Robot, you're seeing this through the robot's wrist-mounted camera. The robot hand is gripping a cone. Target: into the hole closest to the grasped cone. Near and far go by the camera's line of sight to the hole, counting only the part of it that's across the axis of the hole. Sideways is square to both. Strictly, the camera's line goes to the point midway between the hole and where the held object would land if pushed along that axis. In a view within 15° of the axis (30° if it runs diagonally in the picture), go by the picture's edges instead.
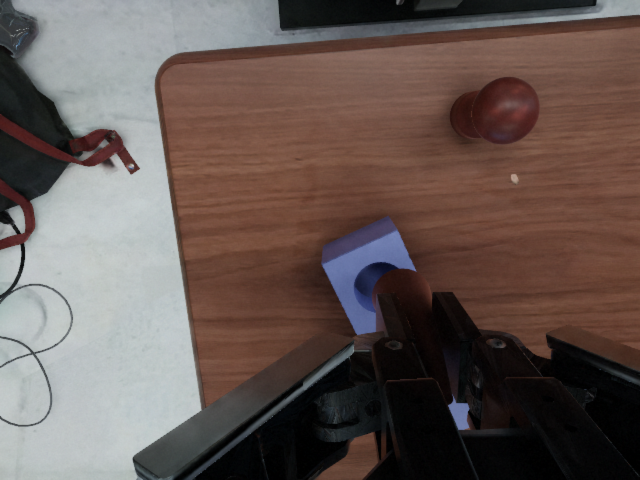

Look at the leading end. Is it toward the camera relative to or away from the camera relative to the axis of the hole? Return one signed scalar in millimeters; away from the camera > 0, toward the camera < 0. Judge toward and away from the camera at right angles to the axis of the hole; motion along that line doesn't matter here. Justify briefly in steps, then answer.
Leading end at [401, 296], hole at [380, 287]
Gap along the axis ≈ 32.0 mm
Pushed straight in, it lands at [391, 273]
Its miss has a component of 9.6 px toward the camera
Scale that way ≈ 1.94 px/mm
Offset = 9.6 / 1.94 = 4.9 mm
Answer: -4.9

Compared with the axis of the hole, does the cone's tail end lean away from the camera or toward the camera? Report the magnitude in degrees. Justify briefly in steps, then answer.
Leading end at [401, 296]
50 mm back along its center line: [426, 353]
If it were straight, that would be at [423, 351]
The difference has a component of 2.8 px away from the camera
At about 2.9 px/mm, that's 2.8 / 2.9 = 1.0 mm
Its tail end leans asin(1.0 / 50) = 1° that way, so its leading end points toward the camera
Answer: 1° away

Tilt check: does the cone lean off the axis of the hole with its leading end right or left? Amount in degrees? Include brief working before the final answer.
Leading end at [401, 296]
50 mm back along its center line: [426, 353]
If it were straight, that would be at [423, 351]
The difference has a component of 1.6 px right
At about 3.19 px/mm, that's 1.6 / 3.19 = 0.5 mm
Its tail end leans asin(0.5 / 50) = 1° that way, so its leading end points left
Answer: 1° left
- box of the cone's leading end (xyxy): [371, 268, 430, 324]
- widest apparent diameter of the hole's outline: 54 px
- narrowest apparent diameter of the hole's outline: 51 px
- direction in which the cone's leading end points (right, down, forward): [0.01, -0.24, 0.97]
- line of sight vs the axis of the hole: 20°
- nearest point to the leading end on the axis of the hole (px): [387, 312]
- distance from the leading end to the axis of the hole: 9.0 mm
